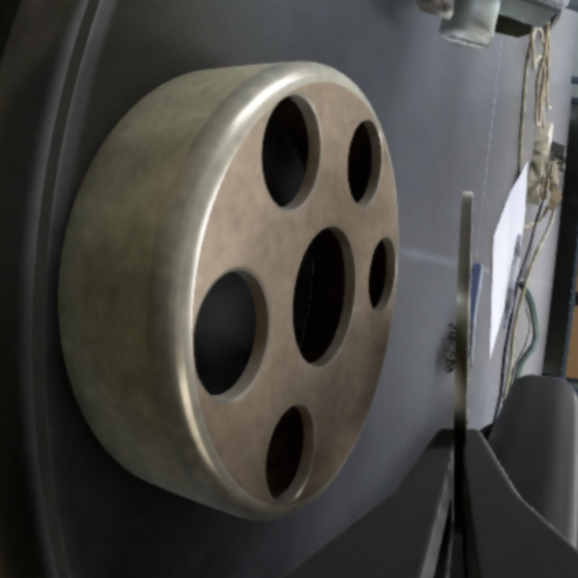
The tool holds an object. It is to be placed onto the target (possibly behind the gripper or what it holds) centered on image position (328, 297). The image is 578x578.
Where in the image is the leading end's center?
(459, 363)
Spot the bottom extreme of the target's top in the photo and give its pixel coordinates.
(305, 510)
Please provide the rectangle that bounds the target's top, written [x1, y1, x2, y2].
[182, 68, 400, 517]
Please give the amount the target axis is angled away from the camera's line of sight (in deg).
65°
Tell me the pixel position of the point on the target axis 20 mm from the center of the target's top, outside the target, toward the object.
(411, 307)
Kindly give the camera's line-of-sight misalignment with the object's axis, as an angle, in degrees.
89°
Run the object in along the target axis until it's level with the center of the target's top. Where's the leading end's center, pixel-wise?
(368, 349)
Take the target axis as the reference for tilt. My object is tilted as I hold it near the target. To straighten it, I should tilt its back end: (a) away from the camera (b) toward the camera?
b
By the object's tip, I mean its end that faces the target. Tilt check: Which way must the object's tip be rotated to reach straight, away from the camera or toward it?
The tip must be rotated 10° away from the camera.
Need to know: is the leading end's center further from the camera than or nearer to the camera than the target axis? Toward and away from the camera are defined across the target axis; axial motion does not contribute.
Further
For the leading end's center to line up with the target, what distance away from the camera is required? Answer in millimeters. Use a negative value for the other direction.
-31.0
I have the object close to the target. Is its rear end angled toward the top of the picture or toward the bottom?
Top
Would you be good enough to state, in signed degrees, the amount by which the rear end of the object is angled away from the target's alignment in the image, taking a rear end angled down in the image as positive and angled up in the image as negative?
-6°
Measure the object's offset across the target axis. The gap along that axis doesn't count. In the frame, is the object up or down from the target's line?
It's down from the line in the frame.
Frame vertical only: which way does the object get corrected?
Toward the top
